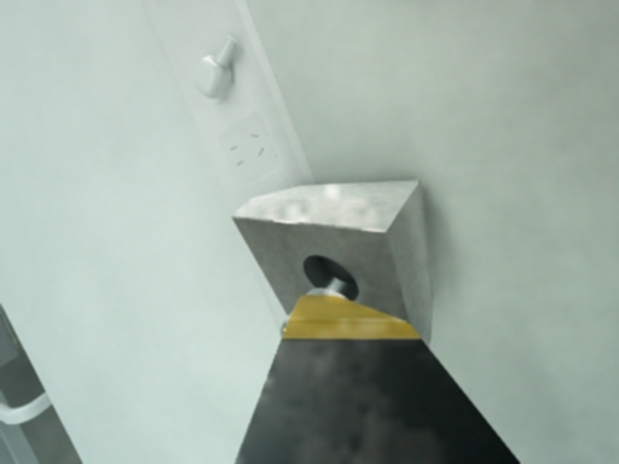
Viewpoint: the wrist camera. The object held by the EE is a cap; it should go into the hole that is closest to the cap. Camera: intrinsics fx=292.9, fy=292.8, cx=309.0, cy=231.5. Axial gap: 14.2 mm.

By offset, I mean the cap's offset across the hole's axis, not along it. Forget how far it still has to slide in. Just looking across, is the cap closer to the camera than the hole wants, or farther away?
closer
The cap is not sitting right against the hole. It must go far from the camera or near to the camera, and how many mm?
Far from the camera, by 4.4 mm.
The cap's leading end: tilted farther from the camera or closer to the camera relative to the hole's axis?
Farther
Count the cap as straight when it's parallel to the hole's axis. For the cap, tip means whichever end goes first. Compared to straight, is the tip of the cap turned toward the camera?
No
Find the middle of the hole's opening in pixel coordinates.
(329, 279)
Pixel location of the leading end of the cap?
(333, 311)
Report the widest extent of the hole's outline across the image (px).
65
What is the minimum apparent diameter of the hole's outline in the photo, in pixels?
33
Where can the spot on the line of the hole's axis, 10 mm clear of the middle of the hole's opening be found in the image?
(318, 295)
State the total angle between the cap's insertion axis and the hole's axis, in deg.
8
